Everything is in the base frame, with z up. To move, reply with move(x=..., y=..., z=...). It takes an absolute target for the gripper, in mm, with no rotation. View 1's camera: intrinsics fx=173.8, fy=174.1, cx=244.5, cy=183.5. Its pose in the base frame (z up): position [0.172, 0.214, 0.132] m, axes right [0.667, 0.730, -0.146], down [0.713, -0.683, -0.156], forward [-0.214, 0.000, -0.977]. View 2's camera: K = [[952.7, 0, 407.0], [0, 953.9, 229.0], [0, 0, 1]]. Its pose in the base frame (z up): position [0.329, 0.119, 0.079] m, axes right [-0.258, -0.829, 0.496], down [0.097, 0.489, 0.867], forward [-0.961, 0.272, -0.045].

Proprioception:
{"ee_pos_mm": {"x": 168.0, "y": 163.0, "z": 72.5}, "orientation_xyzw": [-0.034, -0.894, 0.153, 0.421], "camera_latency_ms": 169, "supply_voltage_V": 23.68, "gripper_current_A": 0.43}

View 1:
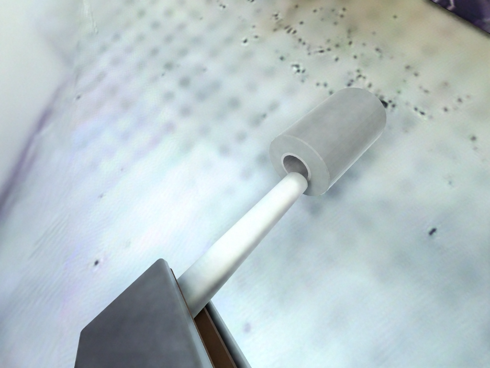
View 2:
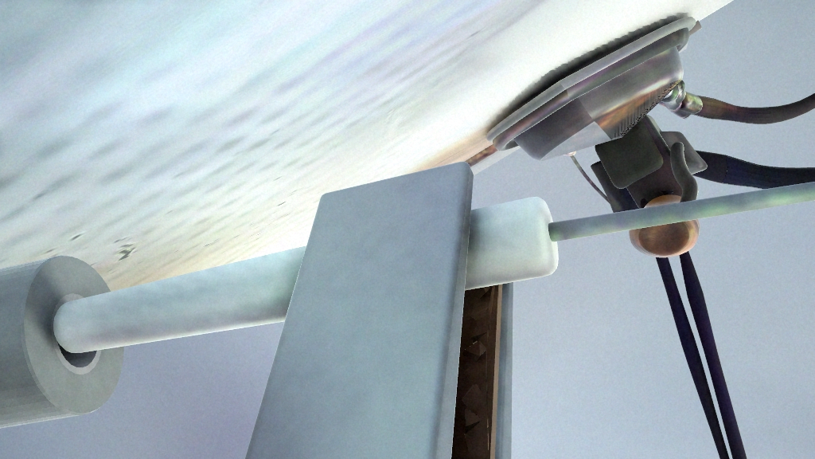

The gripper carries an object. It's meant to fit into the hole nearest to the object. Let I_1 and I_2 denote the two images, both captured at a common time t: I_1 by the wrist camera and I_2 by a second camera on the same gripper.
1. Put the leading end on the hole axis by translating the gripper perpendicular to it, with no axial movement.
move(x=163.3, y=163.6, z=74.2)
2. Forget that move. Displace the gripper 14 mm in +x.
move(x=182.0, y=163.0, z=72.5)
